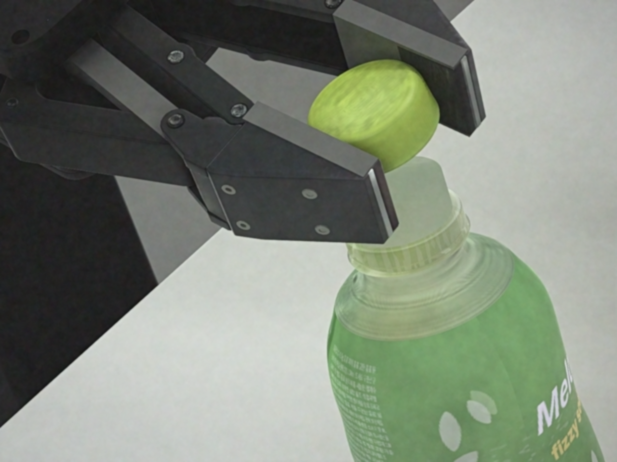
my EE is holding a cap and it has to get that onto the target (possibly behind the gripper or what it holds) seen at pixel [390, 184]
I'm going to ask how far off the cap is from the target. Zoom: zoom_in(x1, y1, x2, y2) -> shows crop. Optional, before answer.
zoom_in(240, 30, 470, 260)
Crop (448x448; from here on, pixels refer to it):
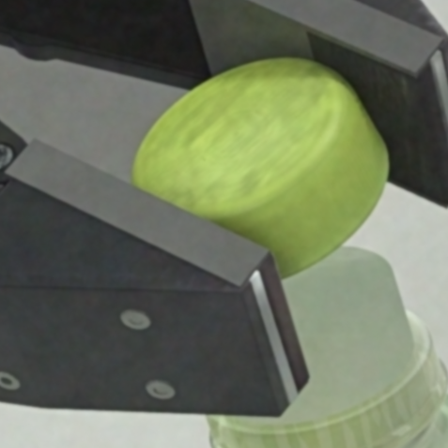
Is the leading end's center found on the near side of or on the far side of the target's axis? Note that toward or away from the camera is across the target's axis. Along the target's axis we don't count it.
Far side
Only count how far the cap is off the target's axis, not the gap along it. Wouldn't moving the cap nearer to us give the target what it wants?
Yes
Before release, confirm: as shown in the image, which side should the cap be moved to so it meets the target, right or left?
Left
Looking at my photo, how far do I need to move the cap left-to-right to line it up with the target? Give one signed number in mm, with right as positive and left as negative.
-1.4 mm
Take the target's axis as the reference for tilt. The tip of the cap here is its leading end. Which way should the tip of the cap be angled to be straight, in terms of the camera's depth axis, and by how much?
Toward the camera, 9°
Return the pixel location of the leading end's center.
(274, 202)
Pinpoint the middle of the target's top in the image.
(294, 301)
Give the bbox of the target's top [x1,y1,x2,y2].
[195, 245, 394, 358]
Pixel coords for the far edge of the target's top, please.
(279, 254)
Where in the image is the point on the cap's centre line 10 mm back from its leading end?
(241, 144)
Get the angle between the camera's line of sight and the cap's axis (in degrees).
54
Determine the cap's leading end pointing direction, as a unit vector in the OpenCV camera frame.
[0.42, 0.67, 0.61]
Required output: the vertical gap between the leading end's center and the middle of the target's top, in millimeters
13.7
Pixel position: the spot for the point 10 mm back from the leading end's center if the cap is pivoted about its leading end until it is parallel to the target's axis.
(252, 133)
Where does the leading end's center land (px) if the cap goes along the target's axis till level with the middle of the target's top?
(303, 294)
